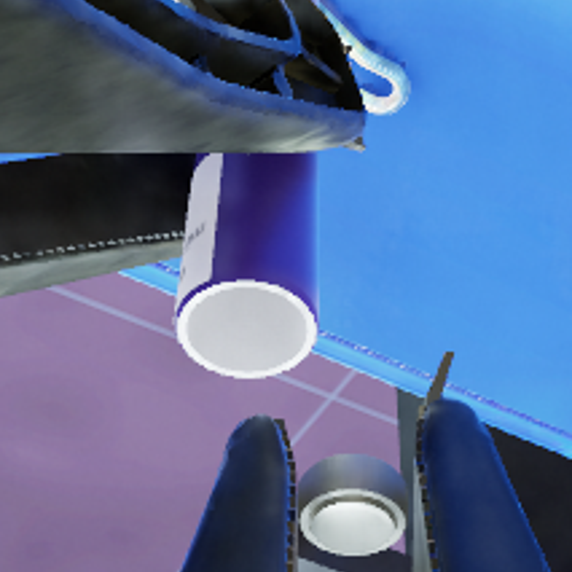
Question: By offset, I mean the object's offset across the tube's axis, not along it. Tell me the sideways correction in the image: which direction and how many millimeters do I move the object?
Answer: Left, 9 mm
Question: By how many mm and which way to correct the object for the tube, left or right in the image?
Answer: 9 mm left
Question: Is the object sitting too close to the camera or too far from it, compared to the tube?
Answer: Too far
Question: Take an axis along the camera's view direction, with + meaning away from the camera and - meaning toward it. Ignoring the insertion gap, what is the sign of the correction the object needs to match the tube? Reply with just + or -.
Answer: -
